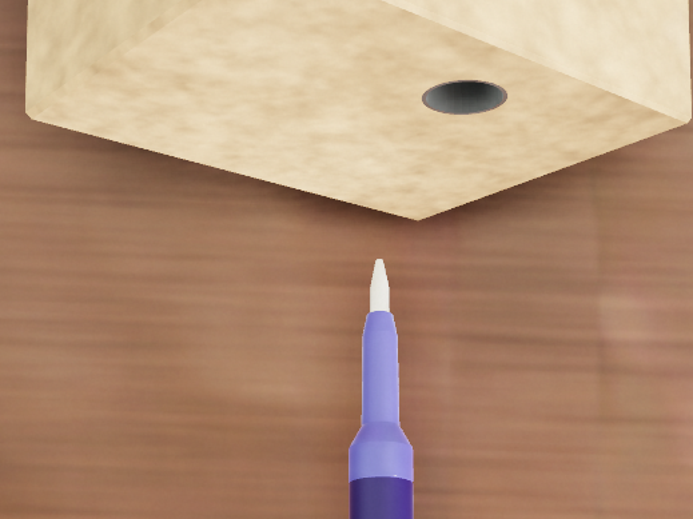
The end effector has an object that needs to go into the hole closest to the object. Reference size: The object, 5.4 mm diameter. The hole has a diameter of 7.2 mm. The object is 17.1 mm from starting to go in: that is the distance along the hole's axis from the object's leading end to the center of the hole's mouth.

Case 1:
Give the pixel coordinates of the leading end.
[379, 260]
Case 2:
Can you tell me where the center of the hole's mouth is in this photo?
[464, 97]
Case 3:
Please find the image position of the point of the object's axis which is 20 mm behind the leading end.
[380, 484]
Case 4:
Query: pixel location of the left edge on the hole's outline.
[425, 98]
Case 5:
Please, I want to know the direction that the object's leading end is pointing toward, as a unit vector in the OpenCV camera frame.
[0.00, -0.97, 0.22]
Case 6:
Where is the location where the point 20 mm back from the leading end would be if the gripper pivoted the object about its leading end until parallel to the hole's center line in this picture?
[380, 489]
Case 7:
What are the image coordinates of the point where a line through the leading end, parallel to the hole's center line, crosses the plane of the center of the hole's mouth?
[378, 71]
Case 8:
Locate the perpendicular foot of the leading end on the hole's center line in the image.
[466, 277]
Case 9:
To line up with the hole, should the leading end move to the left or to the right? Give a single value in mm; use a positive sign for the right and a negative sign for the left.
7.8
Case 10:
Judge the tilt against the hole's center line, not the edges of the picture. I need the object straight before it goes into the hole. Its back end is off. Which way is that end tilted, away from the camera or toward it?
Toward the camera.
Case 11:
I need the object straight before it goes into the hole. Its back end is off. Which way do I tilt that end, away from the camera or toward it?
Away from the camera.
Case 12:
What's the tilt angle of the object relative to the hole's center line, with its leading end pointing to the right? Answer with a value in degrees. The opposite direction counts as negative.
0
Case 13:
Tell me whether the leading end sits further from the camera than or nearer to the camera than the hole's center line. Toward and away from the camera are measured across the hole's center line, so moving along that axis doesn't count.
nearer
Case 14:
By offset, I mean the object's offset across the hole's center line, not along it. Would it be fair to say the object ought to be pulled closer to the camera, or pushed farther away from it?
pushed
